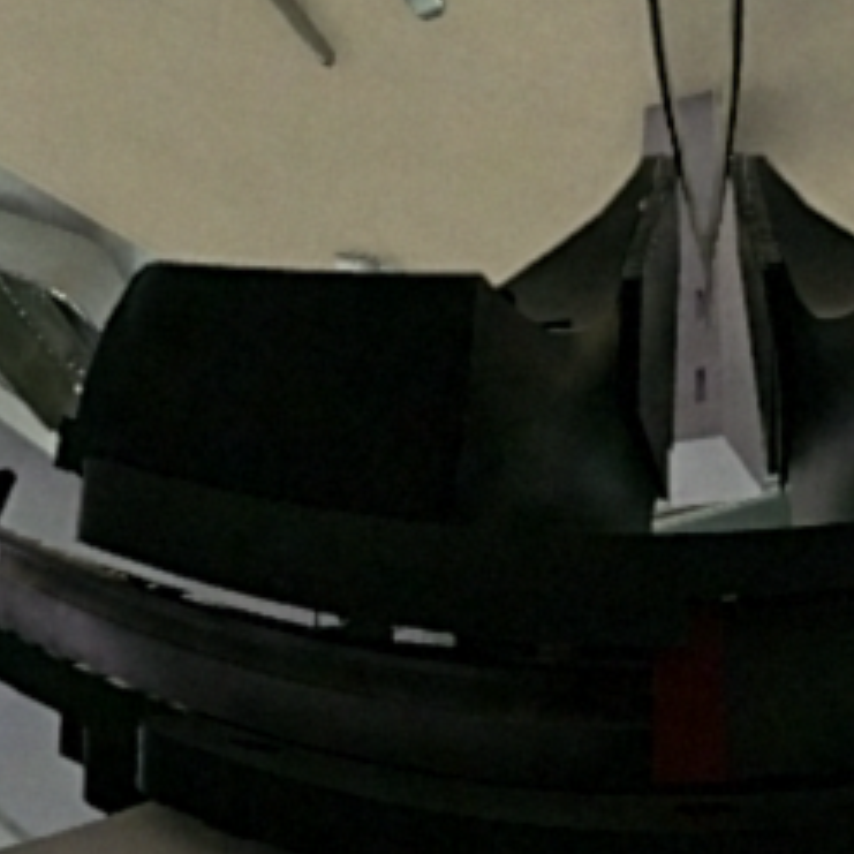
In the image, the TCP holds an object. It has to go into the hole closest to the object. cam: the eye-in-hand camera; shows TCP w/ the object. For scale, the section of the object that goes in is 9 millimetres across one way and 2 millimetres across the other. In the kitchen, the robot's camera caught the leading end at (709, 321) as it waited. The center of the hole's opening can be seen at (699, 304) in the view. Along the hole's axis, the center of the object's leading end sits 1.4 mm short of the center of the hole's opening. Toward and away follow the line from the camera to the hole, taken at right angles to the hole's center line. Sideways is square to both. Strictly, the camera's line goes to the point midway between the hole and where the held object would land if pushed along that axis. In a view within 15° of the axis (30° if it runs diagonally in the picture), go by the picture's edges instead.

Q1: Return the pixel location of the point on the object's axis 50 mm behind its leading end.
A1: (703, 203)

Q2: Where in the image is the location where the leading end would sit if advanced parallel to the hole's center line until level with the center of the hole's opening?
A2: (711, 324)

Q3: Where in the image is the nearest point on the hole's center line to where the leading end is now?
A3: (697, 301)

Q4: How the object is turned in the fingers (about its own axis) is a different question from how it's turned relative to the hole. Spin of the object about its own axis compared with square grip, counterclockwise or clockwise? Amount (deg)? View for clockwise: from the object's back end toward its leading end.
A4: Unclear from this view: somewhere between 6° clockwise and 24° counterclockwise. A closer look or another angle would help.

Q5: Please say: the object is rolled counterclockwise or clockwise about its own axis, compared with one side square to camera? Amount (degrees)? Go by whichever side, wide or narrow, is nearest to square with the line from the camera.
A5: Unclear from this view: probably between 5° clockwise and 25° counterclockwise. I'd look again from closer, or from another side.

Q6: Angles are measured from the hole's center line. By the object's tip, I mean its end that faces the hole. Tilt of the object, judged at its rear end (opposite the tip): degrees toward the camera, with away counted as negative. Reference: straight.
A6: 15°

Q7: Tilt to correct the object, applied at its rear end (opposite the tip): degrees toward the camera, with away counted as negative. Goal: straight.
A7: -15°

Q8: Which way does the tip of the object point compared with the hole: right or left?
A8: Left

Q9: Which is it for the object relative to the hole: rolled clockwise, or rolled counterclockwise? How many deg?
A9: Hard to tell from this view: somewhere between 24° clockwise and 6° counterclockwise. I'd look again from closer, or from another side.

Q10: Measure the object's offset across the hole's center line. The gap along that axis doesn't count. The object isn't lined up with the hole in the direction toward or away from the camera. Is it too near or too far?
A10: Too near
